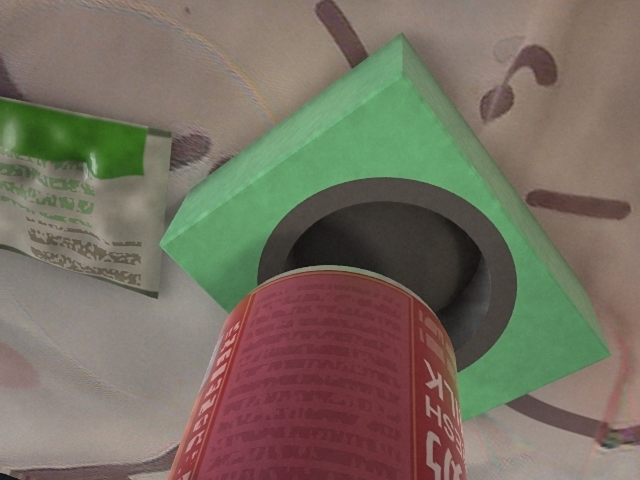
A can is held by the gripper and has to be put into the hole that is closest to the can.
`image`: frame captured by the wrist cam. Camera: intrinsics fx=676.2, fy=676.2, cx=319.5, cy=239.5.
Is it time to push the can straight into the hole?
No. Shift the can 13 mm right and 1 mm away from the camera. Then push it straight in.

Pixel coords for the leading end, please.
(335, 360)

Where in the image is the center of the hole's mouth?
(384, 293)

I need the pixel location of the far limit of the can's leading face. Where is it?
(331, 439)

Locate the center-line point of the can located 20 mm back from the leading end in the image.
(329, 413)

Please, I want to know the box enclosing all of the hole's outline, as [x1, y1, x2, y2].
[281, 201, 490, 371]

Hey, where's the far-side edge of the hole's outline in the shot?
(376, 371)

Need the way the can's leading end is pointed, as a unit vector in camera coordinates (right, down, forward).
[0.10, -0.51, 0.85]

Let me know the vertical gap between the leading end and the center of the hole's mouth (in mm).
34

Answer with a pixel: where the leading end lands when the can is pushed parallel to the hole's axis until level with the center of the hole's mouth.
(344, 288)

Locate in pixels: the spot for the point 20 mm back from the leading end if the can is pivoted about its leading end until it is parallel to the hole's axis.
(329, 413)
